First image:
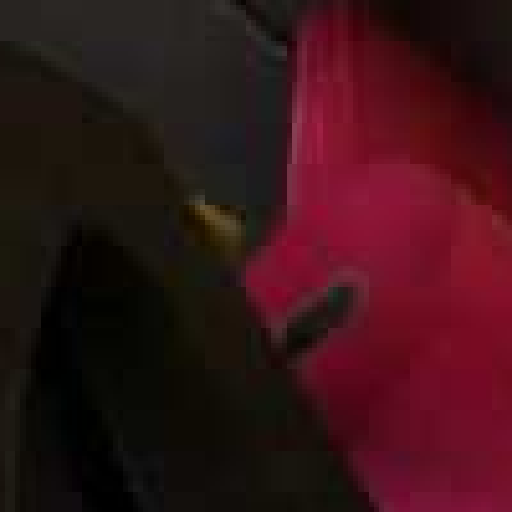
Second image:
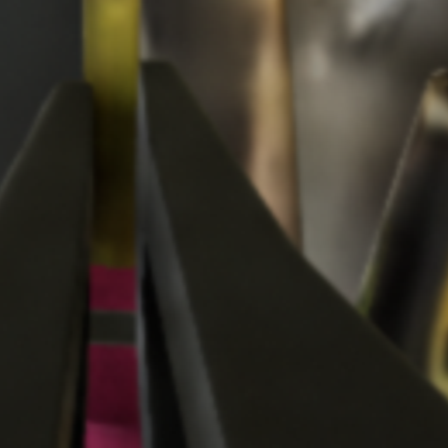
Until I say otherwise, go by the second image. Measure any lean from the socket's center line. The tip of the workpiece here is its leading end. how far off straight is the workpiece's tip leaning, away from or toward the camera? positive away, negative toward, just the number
+3.0°
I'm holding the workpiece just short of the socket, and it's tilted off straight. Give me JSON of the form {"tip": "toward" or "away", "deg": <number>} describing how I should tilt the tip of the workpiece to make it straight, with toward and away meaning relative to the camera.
{"tip": "toward", "deg": 3.0}
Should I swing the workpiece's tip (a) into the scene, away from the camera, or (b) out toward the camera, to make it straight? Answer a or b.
b
